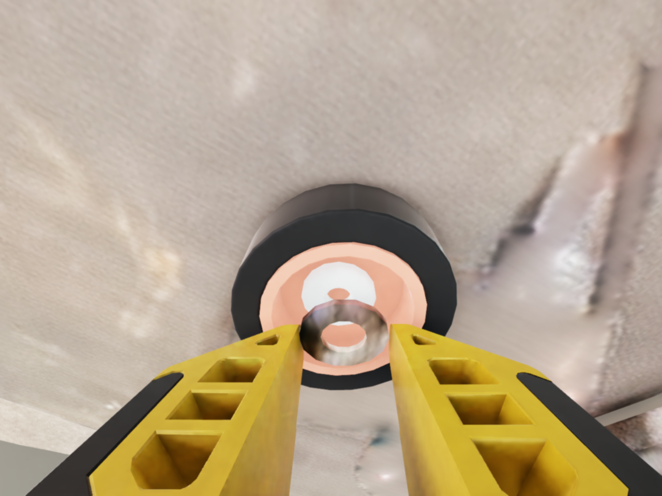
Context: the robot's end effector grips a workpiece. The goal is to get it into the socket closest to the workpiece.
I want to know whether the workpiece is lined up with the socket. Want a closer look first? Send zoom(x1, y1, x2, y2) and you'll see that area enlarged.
zoom(180, 140, 480, 440)
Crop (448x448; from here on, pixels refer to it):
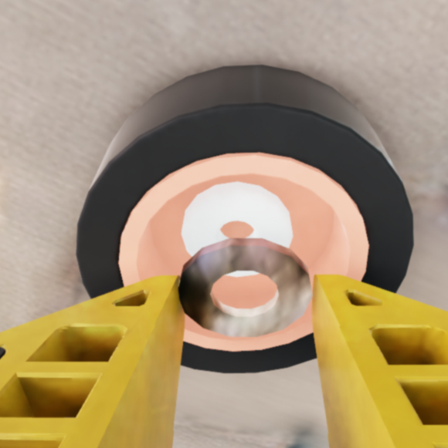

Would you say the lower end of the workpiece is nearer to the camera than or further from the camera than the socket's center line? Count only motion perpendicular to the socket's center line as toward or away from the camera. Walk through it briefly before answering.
Leading end at (244, 286), socket at (241, 266)
Gap along the axis ≈ 3.6 mm
Pushed straight in, it lands at (244, 273)
Its miss has a component of 6.6 px further from the camera
Scale that way ≈ 3.6 px/mm
Offset = 6.6 / 3.6 = 1.8 mm
Answer: Further

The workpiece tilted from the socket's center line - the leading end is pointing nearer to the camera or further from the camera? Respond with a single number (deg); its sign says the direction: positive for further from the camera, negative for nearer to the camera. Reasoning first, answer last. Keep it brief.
If it were straight, the workpiece would be seen about 46° from end-on
It's seen about 47° from end-on
Its back end leans 47 - 46 = 1° further from the camera, so its leading end points nearer to the camera
Answer: -1
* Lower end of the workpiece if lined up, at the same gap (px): (241, 280)
